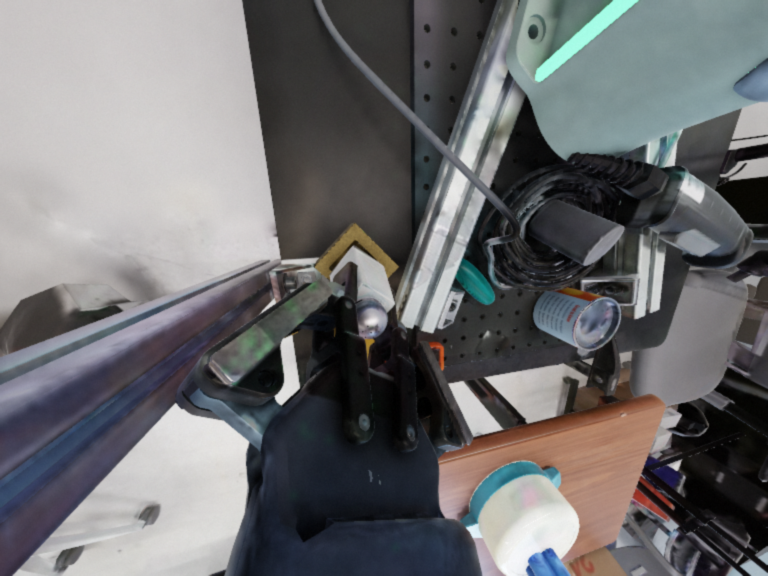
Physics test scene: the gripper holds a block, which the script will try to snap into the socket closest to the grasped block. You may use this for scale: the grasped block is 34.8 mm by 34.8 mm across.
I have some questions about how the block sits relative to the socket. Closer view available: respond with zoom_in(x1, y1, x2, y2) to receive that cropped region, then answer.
zoom_in(300, 210, 450, 360)
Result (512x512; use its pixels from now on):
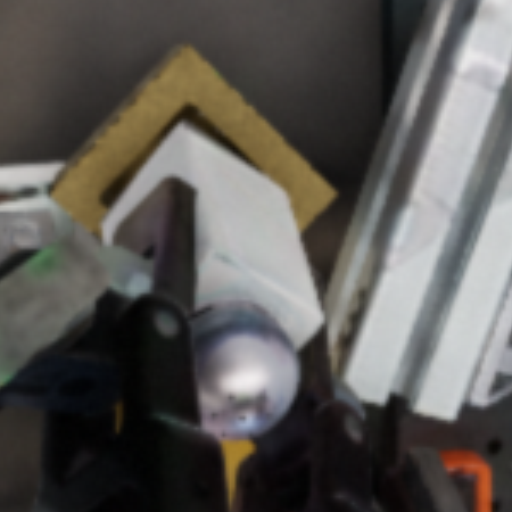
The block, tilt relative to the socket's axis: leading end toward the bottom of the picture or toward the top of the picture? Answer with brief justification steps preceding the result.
Leading end at (195, 205)
50 mm back along its center line: (220, 318)
If it were straight, that would be at (221, 253)
The difference has a component of 68.2 px toward the bottom of the picture
At about 4.86 px/mm, that's 68.2 / 4.86 = 14.0 mm
Its tail end leans asin(14.0 / 50) = 16° that way, so its leading end points toward the top of the picture
Answer: up
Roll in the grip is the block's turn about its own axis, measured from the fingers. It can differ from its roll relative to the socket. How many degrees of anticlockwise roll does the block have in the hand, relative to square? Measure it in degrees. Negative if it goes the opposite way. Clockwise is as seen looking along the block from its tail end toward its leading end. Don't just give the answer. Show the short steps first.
Across its leading end, its midline runs from (154, 253) to (238, 155)
Square in the fingers, that would run from (153, 253) to (238, 155)
So it's rolled about 1° anticlockwise
Answer: 1
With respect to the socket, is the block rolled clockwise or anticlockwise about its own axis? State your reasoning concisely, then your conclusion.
Across its leading end, its midline runs from (154, 253) to (238, 155)
Matched to the socket, that would run from (148, 249) to (243, 160)
So it's rolled about 6° anticlockwise
Answer: anticlockwise
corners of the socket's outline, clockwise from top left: (189, 99), (284, 192), (195, 286), (95, 199)
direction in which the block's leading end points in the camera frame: [-0.20, -0.52, 0.83]
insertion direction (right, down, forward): [-0.21, -0.26, 0.94]
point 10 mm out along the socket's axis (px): (196, 202)
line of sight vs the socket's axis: 11 degrees
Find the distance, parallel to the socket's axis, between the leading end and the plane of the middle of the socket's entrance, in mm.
Unclear from nearly end-on: about 1 to 22 mm. A look from the side would help.
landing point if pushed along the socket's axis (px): (191, 199)
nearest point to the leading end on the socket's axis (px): (196, 201)
